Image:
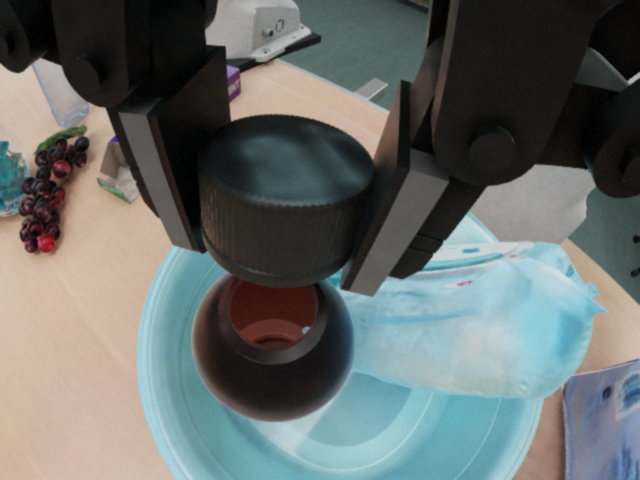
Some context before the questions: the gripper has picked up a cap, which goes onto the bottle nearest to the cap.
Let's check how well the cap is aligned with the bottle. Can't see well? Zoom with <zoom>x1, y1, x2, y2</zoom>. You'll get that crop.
<zoom>150, 90, 480, 420</zoom>
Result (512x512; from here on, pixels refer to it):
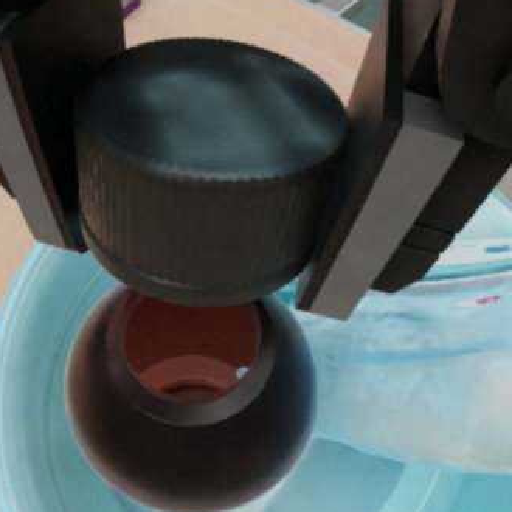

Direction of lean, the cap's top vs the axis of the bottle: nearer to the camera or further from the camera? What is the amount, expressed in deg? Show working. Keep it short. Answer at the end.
Lower end at (200, 209)
10 mm back along its center line: (208, 146)
If it were straight, that would be at (203, 160)
The difference has a component of 15.7 px further from the camera
At about 6.76 px/mm, that's 15.7 / 6.76 = 2.3 mm
Its top leans asin(2.3 / 10) = 13° that way, so its lower end points nearer to the camera
Final answer: 13 degrees further

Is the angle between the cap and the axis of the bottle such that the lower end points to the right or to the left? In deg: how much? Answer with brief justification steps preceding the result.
Lower end at (200, 209)
10 mm back along its center line: (208, 146)
If it were straight, that would be at (203, 160)
The difference has a component of 4.5 px to the right
At about 8.81 px/mm, that's 4.5 / 8.81 = 0.5 mm
Its top leans asin(0.5 / 10) = 3° that way, so its lower end points to the left
Final answer: 3 degrees left

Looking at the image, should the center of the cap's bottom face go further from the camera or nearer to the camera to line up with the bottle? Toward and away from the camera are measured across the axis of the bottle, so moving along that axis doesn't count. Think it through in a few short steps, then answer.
Lower end at (200, 209), bottle at (190, 340)
Gap along the axis ≈ 36.1 mm
Pushed straight on, it lands at (196, 314)
Its miss has a component of 25.6 px further from the camera
Scale that way ≈ 4.97 px/mm
Offset = 25.6 / 4.97 = 5.2 mm
Final answer: nearer

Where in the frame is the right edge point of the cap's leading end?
(317, 218)

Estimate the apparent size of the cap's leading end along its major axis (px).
239

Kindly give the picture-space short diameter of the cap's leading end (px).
166

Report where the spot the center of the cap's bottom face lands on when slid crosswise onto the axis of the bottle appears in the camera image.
(191, 244)
